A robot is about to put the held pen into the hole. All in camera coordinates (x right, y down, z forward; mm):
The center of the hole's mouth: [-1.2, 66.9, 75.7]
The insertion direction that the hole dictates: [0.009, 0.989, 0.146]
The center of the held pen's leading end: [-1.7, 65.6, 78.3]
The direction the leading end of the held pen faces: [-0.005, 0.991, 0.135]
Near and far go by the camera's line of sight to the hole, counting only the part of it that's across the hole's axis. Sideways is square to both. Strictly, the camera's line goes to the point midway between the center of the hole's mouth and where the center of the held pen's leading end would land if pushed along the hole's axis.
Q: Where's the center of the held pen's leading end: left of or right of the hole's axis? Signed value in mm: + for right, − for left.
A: -0.3
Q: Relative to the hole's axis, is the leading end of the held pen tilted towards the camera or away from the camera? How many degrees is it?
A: 1° towards
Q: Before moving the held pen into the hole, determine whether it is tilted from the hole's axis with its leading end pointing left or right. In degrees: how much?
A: 1° left
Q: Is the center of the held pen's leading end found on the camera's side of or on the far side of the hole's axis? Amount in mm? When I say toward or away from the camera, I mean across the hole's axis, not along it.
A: 2.8 mm to the far side
